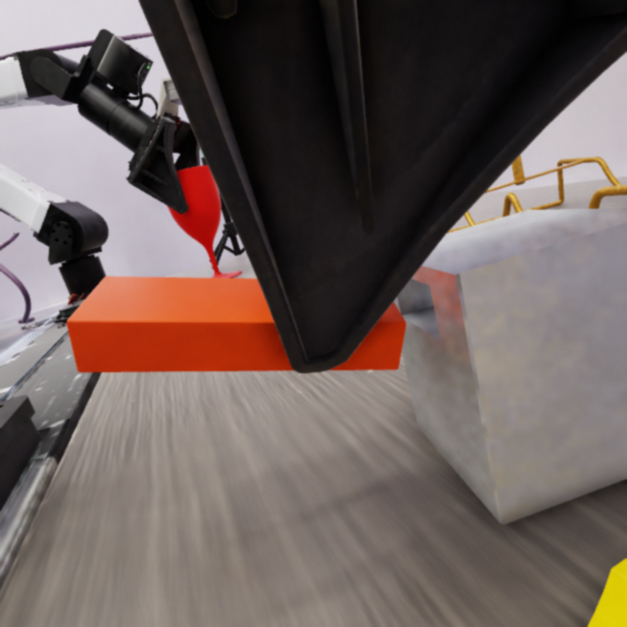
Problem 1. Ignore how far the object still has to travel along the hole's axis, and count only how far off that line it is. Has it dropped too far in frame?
Yes

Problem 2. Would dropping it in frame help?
No

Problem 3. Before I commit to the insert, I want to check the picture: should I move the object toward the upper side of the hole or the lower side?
Move it toward the upper side in the picture.

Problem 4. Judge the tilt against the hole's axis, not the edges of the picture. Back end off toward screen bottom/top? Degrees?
Toward screen top, 17.1°

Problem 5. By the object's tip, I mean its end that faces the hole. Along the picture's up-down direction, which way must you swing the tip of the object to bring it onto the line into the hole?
Upward

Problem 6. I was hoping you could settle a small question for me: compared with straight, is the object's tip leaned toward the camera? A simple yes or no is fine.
No

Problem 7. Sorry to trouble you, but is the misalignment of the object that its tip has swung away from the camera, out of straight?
Yes

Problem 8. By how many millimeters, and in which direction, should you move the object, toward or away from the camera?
4.5 mm away from the camera
